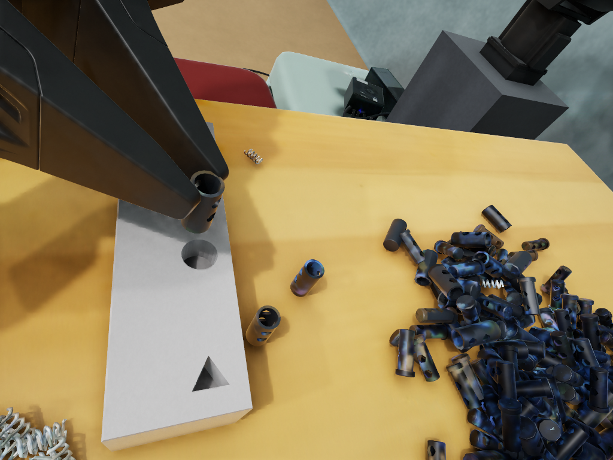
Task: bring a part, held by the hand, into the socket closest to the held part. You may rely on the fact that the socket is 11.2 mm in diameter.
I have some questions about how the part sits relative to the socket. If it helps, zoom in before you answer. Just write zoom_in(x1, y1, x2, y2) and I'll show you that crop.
zoom_in(130, 140, 280, 290)
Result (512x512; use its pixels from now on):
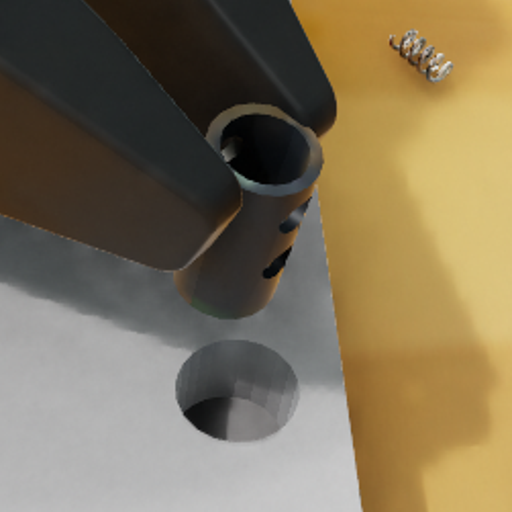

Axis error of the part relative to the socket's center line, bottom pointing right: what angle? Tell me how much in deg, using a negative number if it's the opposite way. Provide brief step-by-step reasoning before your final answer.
Bottom at (224, 278)
10 mm back along its center line: (246, 211)
If it were straight, that would be at (236, 203)
The difference has a component of 10.6 px right
At about 13.33 px/mm, that's 10.6 / 13.33 = 0.8 mm
Its top leans asin(0.8 / 10) = 5° that way, so its bottom points left
=> -5

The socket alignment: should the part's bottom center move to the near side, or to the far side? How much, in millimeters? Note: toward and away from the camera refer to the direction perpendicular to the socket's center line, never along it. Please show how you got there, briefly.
Bottom at (224, 278), socket at (238, 389)
Gap along the axis ≈ 15.0 mm
Pushed straight in, it lands at (209, 371)
Its miss has a component of 13.3 px to the far side
Scale that way ≈ 9.04 px/mm
Offset = 13.3 / 9.04 = 1.5 mm
=> 1.5 mm to the near side

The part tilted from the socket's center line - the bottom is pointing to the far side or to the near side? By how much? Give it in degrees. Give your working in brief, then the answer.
If it were straight, the part would be seen about 37° from end-on
It's seen about 34° from end-on
Its top leans 37 - 34 = 3° to the near side, so its bottom points to the far side
=> 3° to the far side

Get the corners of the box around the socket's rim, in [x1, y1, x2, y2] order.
[175, 339, 299, 442]

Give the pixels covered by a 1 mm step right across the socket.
11.0

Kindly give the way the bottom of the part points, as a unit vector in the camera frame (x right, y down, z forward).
[-0.41, 0.51, 0.75]

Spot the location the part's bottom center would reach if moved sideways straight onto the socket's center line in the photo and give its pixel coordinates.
(256, 298)
